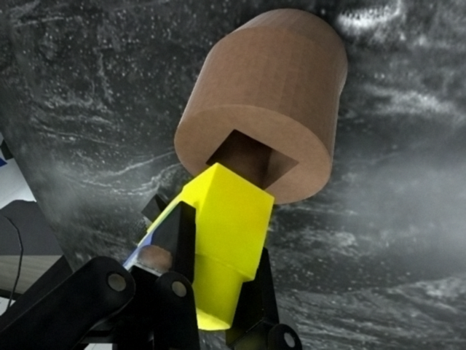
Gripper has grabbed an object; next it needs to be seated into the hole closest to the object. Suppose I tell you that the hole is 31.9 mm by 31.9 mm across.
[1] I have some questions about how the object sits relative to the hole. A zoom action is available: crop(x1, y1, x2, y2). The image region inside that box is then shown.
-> crop(160, 90, 420, 350)
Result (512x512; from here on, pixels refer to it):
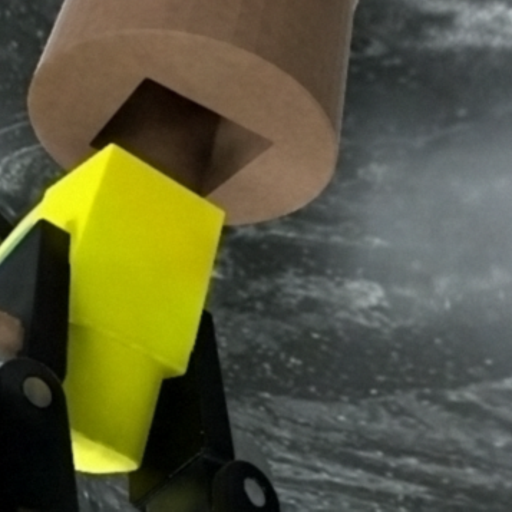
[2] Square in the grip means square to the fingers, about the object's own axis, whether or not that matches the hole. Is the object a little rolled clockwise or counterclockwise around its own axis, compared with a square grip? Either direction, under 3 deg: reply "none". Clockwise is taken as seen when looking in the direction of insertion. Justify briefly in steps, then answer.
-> Across its leading end, its midline runs from [76, 167] to [185, 232]
Square in the fingers, that would run from [77, 166] to [184, 232]
So it's rolled about 2° counterclockwise
Final answer: none
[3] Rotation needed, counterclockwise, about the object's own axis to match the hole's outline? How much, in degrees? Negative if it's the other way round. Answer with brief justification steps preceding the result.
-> Across its leading end, its midline runs from [76, 167] to [185, 232]
Matched to the hole, that would run from [72, 171] to [190, 229]
So it's rolled about 8° clockwise
Final answer: +8
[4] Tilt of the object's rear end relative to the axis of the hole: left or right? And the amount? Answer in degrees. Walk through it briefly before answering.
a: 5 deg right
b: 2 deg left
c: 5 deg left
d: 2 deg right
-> Leading end at [132, 200]
30 mm back along its center line: [94, 321]
If it were straight, that would be at [98, 322]
The difference has a component of 4.1 px left
At about 4.87 px/mm, that's 4.1 / 4.87 = 0.8 mm
Its rear end leans asin(0.8 / 30) = 2° that way, so its leading end points right
Final answer: b
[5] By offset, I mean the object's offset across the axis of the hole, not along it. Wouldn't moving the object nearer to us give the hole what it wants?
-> Yes
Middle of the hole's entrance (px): [176, 144]
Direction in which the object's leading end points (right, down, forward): [0.26, -0.80, 0.54]
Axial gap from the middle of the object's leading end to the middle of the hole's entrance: 12.4 mm
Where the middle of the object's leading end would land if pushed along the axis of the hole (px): [145, 156]
